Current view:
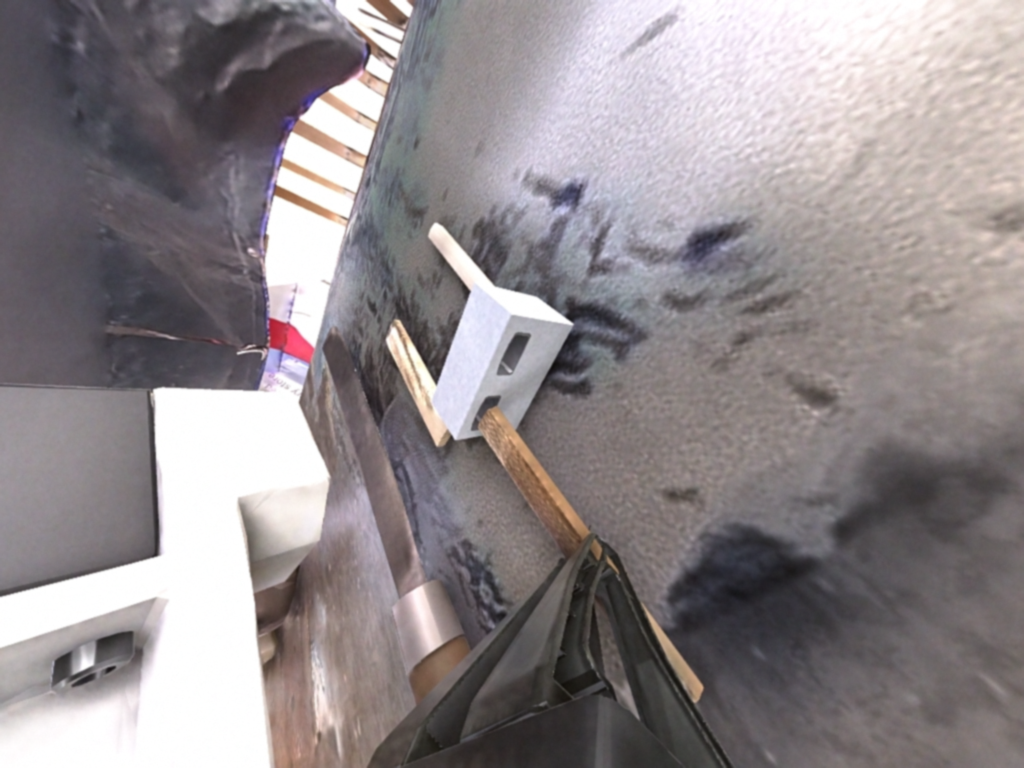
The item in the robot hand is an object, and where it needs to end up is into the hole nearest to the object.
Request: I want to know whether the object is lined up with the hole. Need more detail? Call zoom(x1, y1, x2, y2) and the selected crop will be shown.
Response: zoom(430, 340, 610, 520)
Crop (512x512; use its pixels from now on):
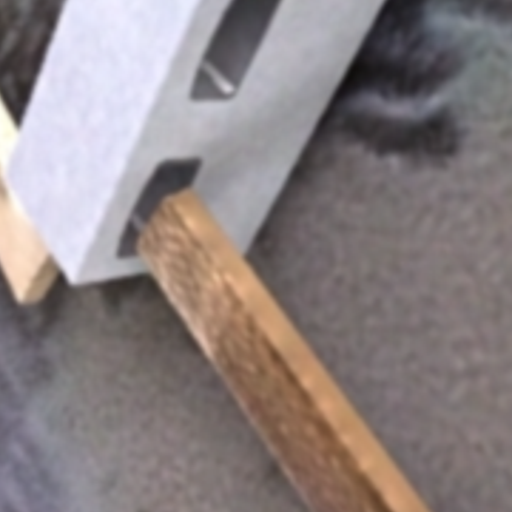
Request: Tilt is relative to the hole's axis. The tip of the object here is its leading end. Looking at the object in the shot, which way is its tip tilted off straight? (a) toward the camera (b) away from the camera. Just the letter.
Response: a
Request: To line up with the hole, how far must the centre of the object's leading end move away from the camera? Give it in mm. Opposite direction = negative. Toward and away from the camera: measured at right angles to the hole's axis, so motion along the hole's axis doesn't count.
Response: -0.1
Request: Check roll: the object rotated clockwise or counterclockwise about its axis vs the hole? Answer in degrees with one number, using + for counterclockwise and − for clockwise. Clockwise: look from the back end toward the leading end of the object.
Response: 10
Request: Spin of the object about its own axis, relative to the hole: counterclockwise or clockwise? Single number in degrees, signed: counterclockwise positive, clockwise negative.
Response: 10
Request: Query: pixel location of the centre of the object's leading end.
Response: [161, 219]
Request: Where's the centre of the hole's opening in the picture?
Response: [156, 209]
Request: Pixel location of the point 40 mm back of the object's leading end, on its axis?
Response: [314, 437]
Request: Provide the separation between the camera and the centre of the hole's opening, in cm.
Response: 14.2 cm
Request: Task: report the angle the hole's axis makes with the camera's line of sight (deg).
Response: 56 degrees
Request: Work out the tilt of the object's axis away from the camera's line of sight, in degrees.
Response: 71 degrees
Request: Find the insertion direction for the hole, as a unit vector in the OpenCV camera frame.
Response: [-0.56, -0.60, 0.57]
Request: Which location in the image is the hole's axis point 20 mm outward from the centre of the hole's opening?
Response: [225, 298]
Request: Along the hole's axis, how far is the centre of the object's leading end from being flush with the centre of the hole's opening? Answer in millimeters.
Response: 2.0 mm
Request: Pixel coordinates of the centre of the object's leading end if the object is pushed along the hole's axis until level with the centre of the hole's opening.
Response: [155, 210]
